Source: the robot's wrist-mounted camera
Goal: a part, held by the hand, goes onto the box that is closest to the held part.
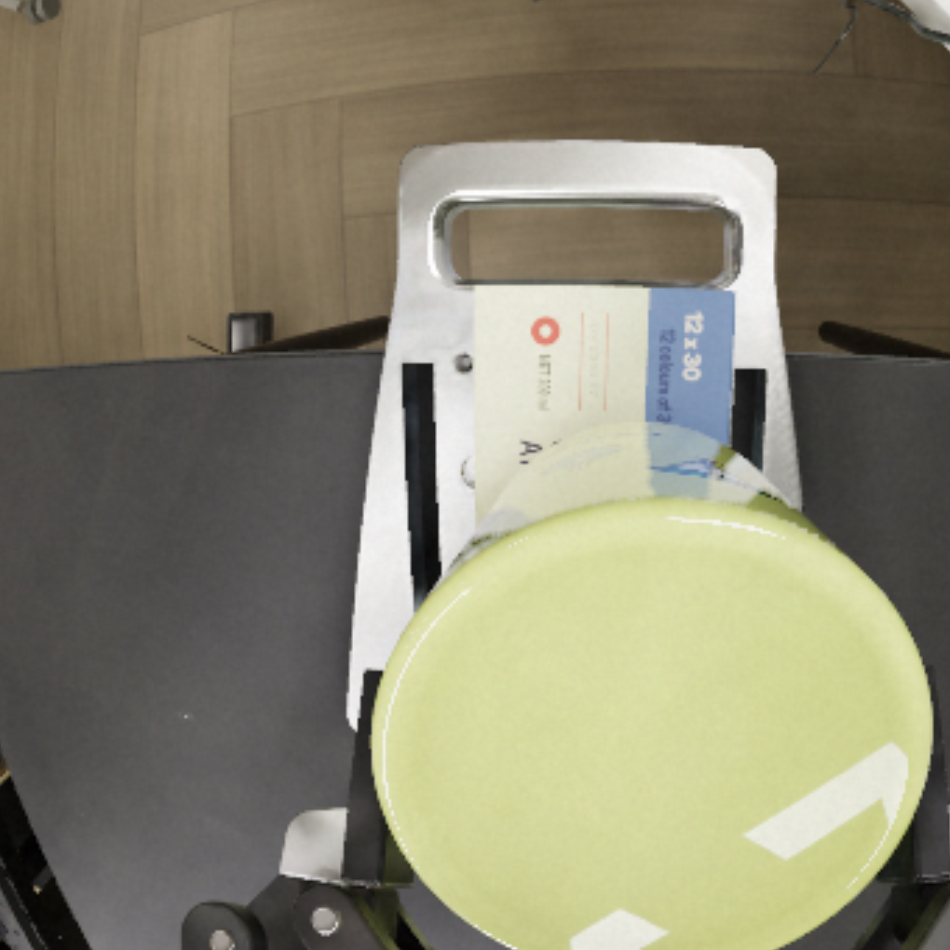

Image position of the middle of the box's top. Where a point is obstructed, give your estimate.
(596, 636)
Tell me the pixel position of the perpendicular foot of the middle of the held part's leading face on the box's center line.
(594, 670)
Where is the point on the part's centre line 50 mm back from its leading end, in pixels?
(645, 663)
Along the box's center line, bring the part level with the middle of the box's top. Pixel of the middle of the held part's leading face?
(636, 557)
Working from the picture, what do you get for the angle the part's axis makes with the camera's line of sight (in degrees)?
18 degrees
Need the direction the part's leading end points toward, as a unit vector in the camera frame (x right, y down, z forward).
[0.01, -0.17, 0.99]
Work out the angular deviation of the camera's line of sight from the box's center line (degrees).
26 degrees
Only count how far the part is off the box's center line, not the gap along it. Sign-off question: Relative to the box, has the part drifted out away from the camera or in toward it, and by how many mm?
In toward the camera, 25.4 mm
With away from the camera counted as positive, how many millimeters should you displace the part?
25.4 mm
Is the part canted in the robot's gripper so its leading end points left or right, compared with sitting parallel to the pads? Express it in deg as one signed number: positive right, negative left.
-1
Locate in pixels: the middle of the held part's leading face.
(638, 585)
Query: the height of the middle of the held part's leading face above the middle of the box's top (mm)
21.9 mm
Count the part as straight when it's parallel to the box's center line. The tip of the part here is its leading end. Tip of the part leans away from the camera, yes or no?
Yes
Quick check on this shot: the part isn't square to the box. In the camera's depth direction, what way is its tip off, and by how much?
Away from the camera, 4°
